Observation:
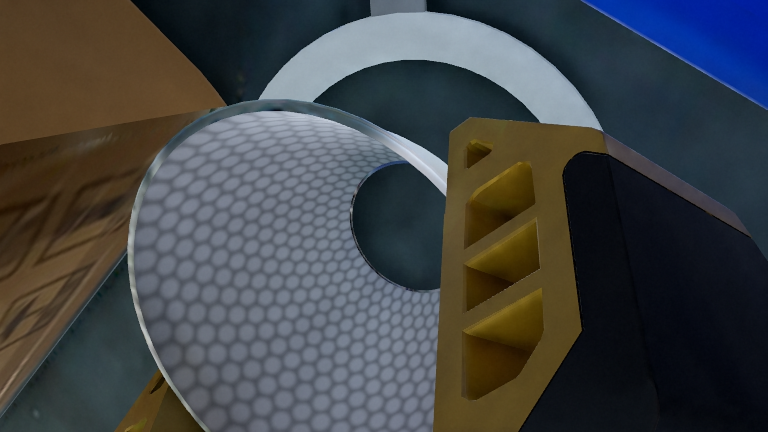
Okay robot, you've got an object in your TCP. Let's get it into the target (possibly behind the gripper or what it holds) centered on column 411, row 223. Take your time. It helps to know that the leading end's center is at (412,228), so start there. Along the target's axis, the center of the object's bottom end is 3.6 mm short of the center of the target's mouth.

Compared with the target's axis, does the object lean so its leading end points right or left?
right
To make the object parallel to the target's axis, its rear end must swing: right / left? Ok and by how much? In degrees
6° right
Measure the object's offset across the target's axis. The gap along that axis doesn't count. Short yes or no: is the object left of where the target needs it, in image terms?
No
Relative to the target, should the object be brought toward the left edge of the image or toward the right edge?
It should be brought toward the left edge.
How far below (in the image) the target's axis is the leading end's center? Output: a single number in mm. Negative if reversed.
0
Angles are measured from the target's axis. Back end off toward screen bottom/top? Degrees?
Toward screen bottom, 7°
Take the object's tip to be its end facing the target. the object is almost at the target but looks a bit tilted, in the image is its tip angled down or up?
its tip is angled up.
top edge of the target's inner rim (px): (413,53)
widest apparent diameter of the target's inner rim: 334 px
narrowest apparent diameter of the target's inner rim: 307 px
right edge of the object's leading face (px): (486,238)
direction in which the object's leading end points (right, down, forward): [0.43, -0.34, 0.84]
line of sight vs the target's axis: 22°
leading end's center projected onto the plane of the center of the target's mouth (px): (417,224)
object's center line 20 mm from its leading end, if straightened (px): (381,254)
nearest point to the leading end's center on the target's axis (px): (406,227)
